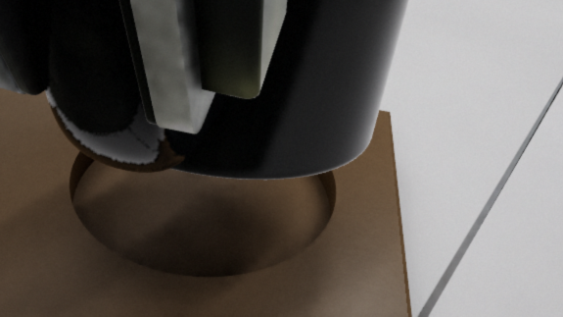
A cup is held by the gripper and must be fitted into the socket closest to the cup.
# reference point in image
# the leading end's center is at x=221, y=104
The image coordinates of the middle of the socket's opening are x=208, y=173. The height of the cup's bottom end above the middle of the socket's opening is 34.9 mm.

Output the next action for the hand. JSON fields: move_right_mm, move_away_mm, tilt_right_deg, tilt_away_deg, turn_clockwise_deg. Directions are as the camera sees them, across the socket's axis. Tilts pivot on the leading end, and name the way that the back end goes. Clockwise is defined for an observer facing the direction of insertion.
{"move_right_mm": -2.2, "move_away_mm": 12.1, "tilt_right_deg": -3, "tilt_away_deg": -11, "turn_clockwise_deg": 0}
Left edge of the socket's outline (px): x=73, y=163
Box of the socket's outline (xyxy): [70, 101, 336, 276]
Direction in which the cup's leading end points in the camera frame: [-0.19, 0.89, 0.41]
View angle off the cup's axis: 68 degrees
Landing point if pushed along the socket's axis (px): x=213, y=199
